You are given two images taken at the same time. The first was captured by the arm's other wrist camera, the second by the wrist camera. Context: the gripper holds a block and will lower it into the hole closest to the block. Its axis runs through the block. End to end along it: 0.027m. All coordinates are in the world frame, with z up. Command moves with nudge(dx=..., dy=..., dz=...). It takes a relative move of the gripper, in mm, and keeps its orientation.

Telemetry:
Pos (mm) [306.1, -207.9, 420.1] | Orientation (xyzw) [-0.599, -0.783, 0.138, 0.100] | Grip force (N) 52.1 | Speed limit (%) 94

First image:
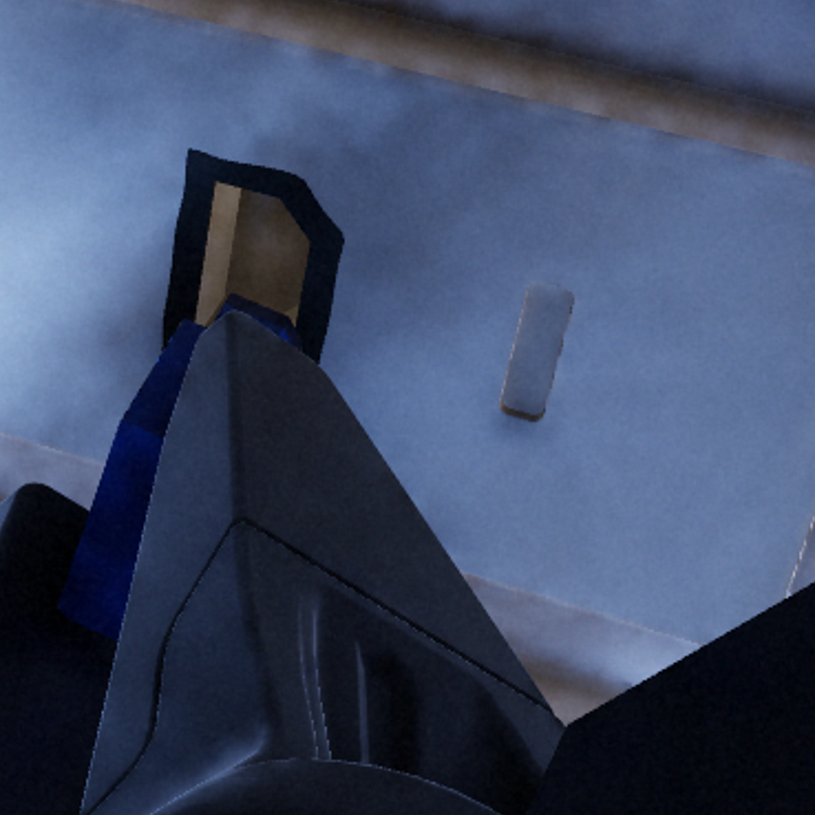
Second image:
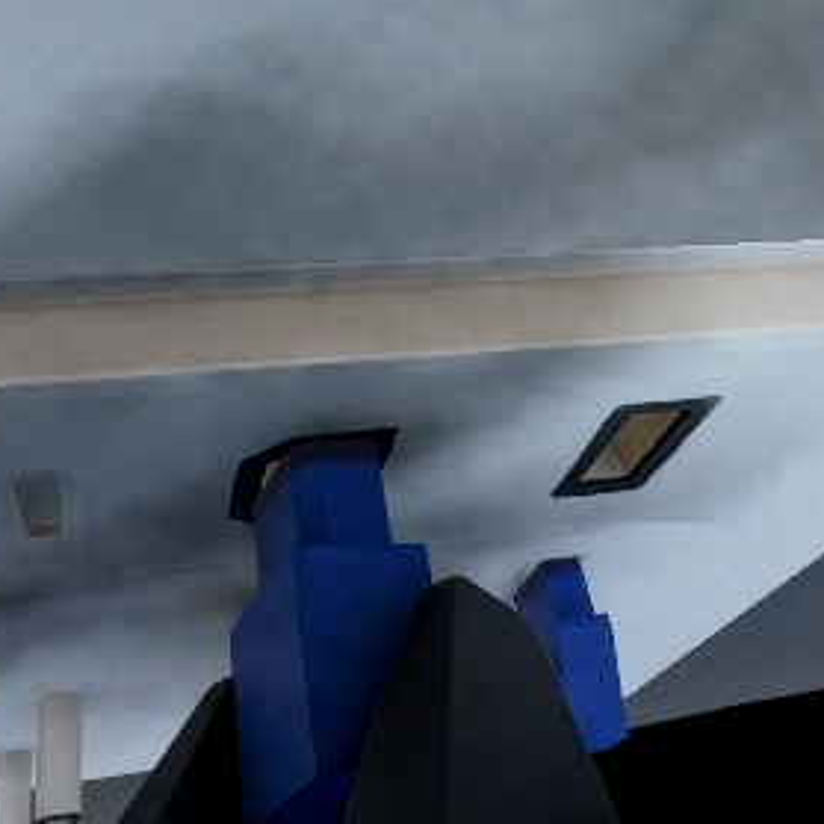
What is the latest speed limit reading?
94%
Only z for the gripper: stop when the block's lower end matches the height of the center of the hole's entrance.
nudge(dx=0.0, dy=0.0, dz=-3.0)
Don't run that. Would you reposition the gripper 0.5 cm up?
nudge(dx=0.0, dy=0.0, dz=5.0)
